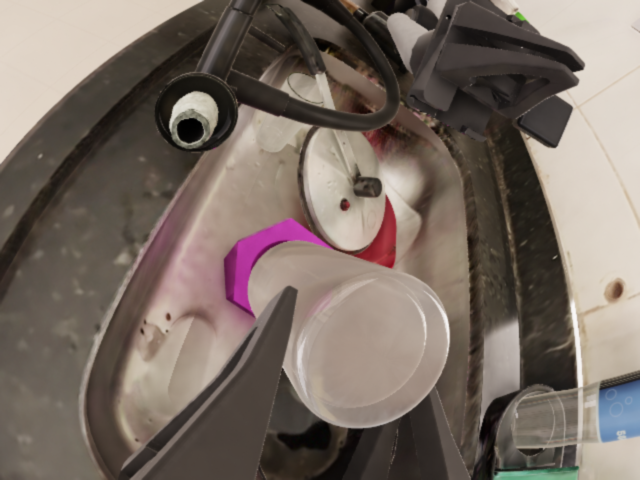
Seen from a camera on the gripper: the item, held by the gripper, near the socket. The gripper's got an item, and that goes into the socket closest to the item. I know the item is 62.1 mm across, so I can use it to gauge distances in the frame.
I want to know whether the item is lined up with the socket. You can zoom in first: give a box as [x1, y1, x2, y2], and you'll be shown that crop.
[170, 170, 420, 420]
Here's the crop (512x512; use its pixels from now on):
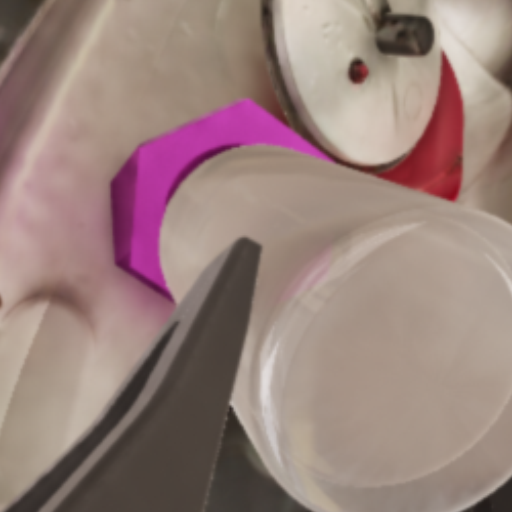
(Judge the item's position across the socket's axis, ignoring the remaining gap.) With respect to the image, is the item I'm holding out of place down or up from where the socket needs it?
up
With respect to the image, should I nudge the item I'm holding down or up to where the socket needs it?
down
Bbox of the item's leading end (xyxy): [159, 144, 356, 339]
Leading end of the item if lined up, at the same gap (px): (282, 270)
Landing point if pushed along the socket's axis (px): (221, 199)
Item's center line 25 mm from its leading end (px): (277, 264)
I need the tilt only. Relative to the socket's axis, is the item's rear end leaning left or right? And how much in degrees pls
0°
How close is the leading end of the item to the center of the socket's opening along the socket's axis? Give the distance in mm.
Can't tell exactly from nearly end-on: probably 73 to 104 mm. A look from the side would help.
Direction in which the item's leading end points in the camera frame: [-0.25, -0.05, 0.97]
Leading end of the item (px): (260, 245)
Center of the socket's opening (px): (237, 216)
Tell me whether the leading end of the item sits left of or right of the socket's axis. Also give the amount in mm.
7 mm left
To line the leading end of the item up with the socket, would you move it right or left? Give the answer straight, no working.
Right
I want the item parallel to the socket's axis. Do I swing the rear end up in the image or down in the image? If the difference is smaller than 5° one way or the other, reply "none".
none
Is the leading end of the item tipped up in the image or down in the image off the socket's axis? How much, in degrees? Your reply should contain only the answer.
0°
